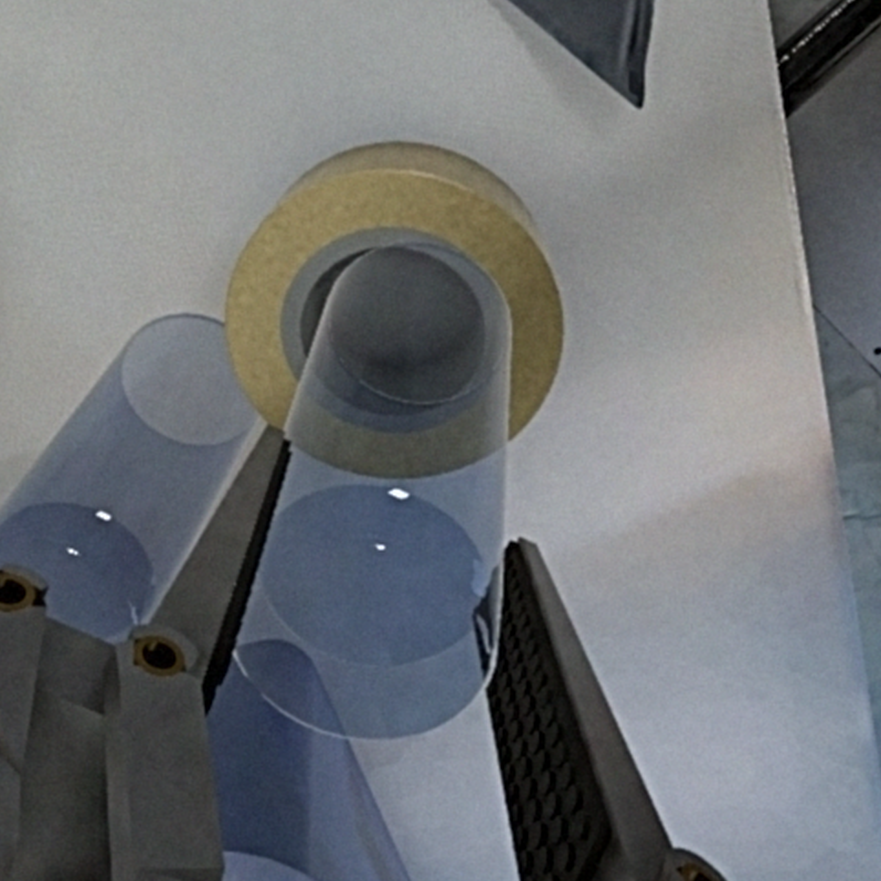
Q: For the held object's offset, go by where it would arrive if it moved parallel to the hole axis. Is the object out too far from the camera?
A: No
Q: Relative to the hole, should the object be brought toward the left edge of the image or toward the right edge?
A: It should be brought toward the left edge.
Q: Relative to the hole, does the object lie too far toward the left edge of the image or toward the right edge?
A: It lies too far toward the right edge.
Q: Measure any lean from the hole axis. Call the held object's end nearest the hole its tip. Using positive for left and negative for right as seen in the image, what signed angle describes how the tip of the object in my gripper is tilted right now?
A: -2°
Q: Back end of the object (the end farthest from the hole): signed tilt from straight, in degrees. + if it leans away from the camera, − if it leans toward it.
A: 4°
